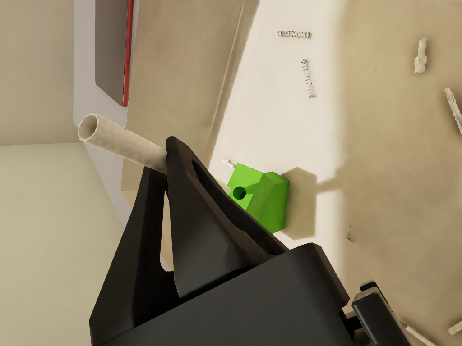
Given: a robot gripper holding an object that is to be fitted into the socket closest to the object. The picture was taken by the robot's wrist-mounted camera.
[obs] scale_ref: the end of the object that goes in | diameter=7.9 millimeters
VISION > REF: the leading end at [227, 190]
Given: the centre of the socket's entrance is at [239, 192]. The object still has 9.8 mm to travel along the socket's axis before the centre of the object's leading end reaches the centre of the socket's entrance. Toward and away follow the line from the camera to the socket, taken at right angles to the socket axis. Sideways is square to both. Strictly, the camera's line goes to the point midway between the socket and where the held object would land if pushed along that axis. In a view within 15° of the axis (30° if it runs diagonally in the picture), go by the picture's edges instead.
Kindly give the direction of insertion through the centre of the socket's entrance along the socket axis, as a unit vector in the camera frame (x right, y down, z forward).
[0.37, 0.27, 0.89]
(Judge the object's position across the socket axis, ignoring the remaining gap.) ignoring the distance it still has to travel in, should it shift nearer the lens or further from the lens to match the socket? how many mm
nearer the lens, 3.9 mm
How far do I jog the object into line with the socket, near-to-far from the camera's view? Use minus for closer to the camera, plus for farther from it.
-3.9 mm
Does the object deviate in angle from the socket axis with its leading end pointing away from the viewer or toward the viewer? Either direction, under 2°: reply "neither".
toward
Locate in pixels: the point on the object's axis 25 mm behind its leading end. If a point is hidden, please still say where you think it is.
[209, 182]
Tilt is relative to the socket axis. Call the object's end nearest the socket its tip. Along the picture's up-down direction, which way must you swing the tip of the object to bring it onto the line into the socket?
Downward
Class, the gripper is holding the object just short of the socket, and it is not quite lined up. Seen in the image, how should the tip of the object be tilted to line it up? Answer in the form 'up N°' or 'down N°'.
down 2.2°
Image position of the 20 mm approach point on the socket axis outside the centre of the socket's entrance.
[228, 186]
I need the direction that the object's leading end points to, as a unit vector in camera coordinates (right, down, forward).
[0.42, 0.26, 0.87]
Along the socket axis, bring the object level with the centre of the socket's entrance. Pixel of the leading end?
[233, 193]
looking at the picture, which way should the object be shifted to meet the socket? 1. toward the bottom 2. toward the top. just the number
2
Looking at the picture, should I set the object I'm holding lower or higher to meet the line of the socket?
higher
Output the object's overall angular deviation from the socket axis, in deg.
3.5
